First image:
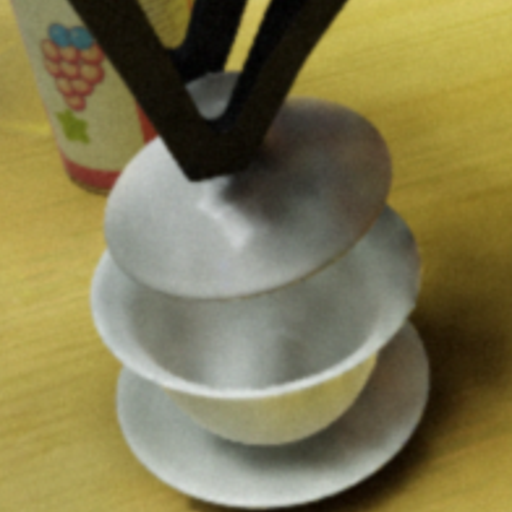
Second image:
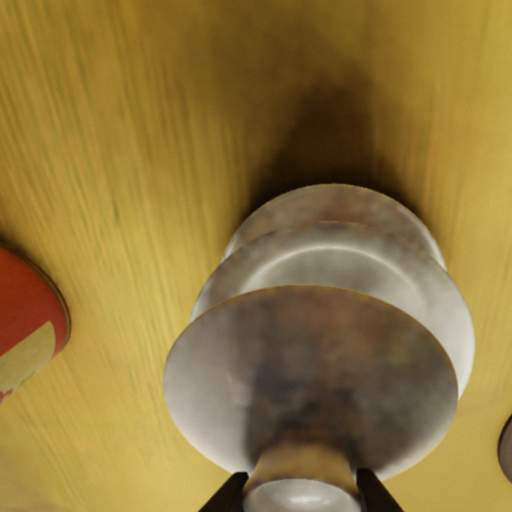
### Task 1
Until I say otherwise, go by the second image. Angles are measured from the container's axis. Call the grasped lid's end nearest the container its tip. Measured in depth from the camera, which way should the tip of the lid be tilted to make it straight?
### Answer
Away from the camera

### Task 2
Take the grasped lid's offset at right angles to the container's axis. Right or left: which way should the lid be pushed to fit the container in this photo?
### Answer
It should be pushed to the right.

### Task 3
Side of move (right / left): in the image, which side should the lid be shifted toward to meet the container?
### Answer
Right

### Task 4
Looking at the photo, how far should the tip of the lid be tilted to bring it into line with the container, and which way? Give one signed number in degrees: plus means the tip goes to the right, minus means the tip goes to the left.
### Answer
2°

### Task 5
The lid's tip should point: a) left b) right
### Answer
b

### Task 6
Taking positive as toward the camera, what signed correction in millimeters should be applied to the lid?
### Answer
-1.6 mm

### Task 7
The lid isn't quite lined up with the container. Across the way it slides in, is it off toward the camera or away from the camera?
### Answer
toward
